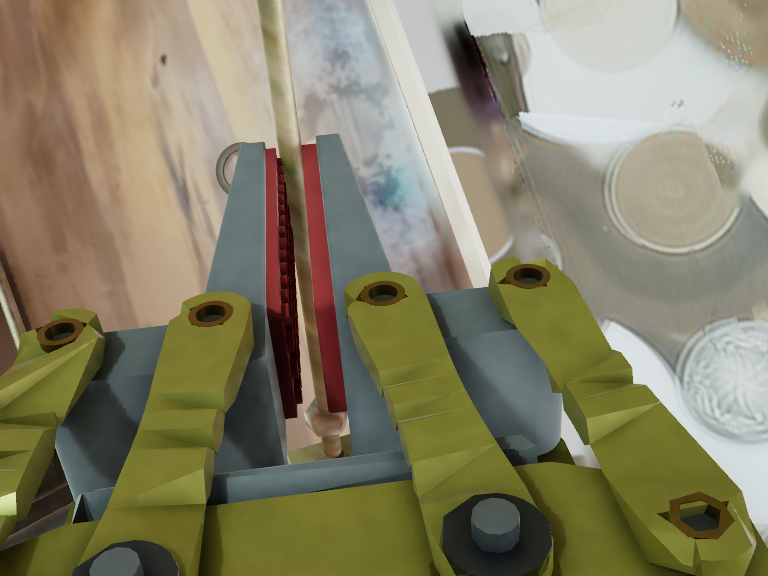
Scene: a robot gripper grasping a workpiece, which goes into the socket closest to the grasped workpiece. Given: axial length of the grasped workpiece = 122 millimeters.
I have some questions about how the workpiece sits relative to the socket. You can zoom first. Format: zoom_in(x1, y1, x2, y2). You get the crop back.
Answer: zoom_in(180, 310, 420, 550)
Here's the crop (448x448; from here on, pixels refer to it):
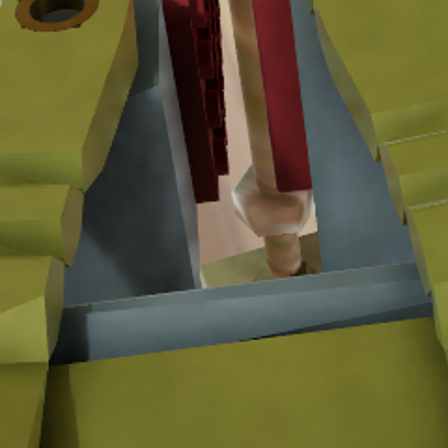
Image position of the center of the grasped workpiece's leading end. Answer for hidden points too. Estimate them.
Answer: x=284, y=264
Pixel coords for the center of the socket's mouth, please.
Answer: x=285, y=289
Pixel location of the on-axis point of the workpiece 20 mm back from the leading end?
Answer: x=269, y=153
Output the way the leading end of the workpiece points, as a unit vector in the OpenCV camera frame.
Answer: [0.06, 0.80, 0.60]
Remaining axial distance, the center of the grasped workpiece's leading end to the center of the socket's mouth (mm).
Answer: 1 mm
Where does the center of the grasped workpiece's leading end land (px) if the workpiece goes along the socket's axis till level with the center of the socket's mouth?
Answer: x=286, y=272
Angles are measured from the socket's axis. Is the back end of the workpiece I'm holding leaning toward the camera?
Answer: Yes.
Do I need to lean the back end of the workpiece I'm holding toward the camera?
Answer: No.
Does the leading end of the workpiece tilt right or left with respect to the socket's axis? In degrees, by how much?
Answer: 1° left
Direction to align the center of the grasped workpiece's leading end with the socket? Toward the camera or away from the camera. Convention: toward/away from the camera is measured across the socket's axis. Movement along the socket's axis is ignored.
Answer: Toward
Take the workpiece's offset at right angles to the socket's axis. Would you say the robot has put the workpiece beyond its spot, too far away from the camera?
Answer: Yes
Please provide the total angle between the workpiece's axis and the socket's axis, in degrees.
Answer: 6
